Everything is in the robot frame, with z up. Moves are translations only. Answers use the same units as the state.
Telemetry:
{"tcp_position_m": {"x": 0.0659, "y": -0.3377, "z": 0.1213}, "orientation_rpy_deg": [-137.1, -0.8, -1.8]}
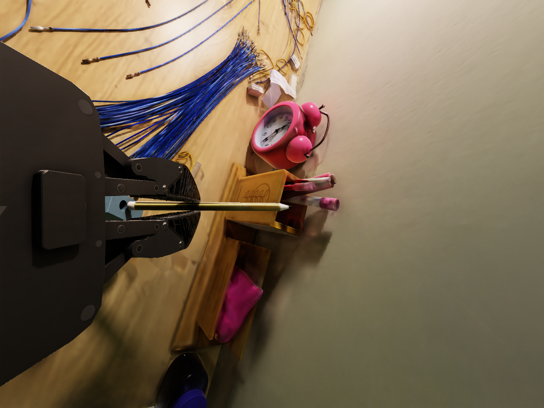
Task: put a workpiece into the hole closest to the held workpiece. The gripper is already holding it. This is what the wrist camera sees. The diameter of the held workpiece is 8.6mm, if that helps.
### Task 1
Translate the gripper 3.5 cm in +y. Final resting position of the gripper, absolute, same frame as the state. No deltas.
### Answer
{"x": 0.0659, "y": -0.3027, "z": 0.1213}
